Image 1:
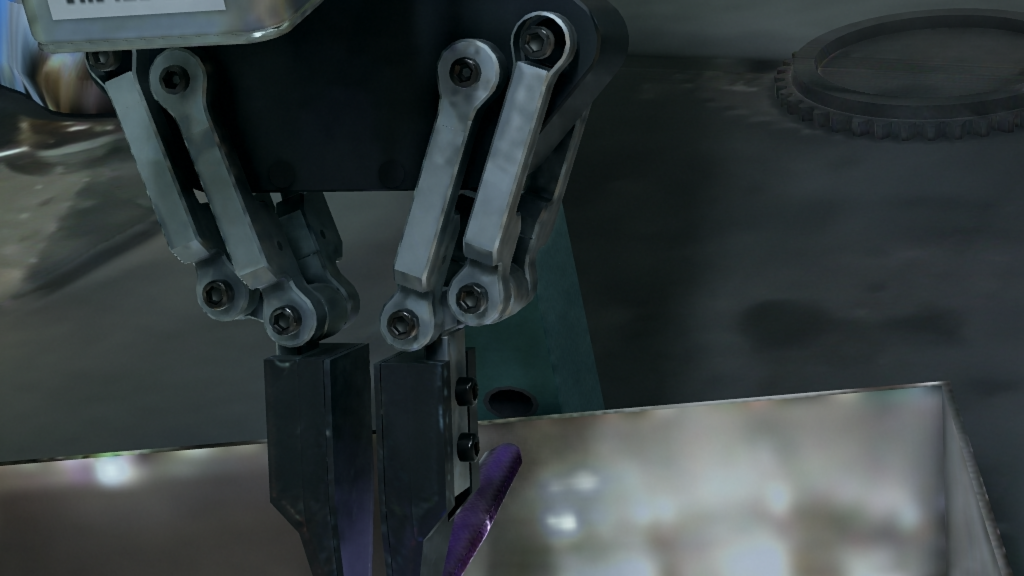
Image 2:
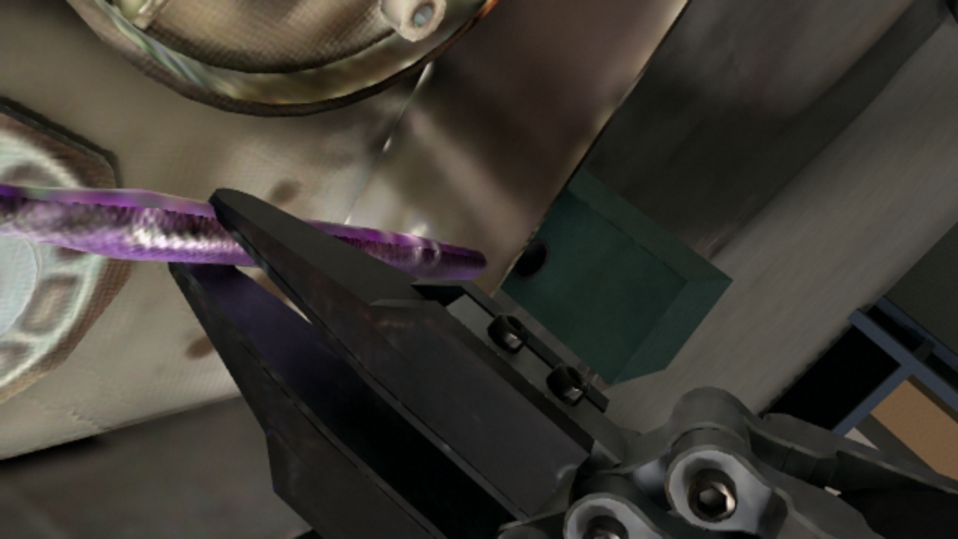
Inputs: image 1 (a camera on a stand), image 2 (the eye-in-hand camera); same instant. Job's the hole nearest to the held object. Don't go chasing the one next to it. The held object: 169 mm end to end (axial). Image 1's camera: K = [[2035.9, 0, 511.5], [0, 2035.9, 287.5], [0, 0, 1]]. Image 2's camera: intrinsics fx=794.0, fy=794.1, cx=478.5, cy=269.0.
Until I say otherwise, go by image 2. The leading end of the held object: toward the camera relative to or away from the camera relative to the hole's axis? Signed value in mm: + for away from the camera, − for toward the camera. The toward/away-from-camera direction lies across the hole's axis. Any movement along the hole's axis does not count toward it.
2.7

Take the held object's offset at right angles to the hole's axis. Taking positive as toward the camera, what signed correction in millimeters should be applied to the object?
+2.7 mm

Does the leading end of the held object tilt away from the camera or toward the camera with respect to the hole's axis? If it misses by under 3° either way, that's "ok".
Away

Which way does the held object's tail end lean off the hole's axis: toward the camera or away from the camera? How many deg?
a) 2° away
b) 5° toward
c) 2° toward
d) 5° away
b

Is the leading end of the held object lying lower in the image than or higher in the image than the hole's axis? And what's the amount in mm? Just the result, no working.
Lower, 2.2 mm

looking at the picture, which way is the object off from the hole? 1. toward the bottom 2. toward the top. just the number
1

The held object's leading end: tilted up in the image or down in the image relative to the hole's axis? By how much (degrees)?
Down, 3°

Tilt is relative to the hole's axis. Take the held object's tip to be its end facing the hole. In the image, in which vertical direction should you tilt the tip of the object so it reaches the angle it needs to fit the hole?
Up

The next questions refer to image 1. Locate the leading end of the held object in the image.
(510,447)

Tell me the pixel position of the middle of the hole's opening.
(510,403)

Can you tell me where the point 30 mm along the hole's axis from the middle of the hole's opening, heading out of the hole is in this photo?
(484,470)

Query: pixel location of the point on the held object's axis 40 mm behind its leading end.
(456,540)

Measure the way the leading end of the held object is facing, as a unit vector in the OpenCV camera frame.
[0.27, -0.40, 0.87]

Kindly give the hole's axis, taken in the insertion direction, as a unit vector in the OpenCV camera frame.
[0.18, -0.43, 0.88]

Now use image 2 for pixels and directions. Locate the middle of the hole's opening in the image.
(530,259)

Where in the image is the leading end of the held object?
(481,267)

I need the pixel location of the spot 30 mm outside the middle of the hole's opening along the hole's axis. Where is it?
(465,257)

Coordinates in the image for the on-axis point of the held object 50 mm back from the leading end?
(352,253)

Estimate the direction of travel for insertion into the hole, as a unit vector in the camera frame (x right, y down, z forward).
[0.53, 0.01, 0.85]

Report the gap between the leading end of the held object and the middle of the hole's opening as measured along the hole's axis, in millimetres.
18.9 mm

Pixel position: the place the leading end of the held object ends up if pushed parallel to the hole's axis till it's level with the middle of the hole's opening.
(520,268)

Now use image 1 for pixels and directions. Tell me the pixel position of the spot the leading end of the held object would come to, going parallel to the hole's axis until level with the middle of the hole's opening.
(525,405)

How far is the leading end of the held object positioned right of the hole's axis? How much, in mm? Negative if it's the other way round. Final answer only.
3.4

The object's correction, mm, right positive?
-3.4 mm
